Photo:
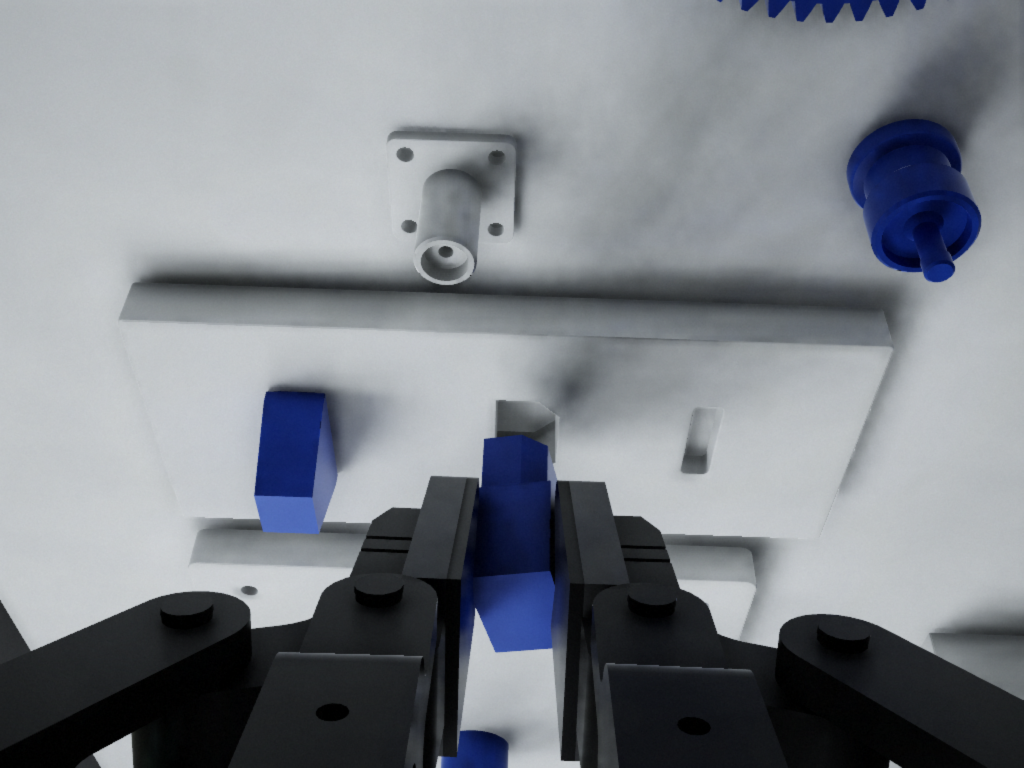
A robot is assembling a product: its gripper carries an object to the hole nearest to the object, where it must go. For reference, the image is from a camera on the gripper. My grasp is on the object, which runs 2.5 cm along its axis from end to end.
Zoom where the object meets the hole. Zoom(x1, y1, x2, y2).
zoom(410, 270, 840, 700)
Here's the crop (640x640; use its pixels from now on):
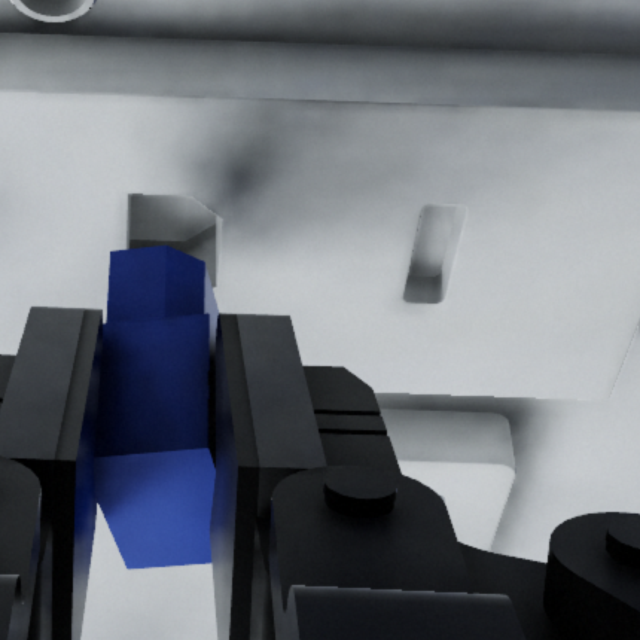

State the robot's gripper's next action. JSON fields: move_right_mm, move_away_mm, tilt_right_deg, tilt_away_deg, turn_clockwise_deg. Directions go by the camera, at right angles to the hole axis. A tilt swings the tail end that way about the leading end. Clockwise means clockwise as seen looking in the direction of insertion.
{"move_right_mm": 0.1, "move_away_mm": 4.0, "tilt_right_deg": 0, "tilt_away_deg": -1, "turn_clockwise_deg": 0}

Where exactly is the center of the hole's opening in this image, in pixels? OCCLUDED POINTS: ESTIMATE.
(173, 252)

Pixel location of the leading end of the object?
(171, 298)

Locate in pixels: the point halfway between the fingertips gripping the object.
(155, 436)

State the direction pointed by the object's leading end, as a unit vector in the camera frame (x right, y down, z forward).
[0.03, -0.74, 0.67]

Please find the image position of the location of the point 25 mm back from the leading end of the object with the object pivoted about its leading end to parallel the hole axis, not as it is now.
(165, 506)

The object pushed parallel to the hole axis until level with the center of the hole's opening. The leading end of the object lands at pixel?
(172, 228)

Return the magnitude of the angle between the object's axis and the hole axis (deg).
1 degree
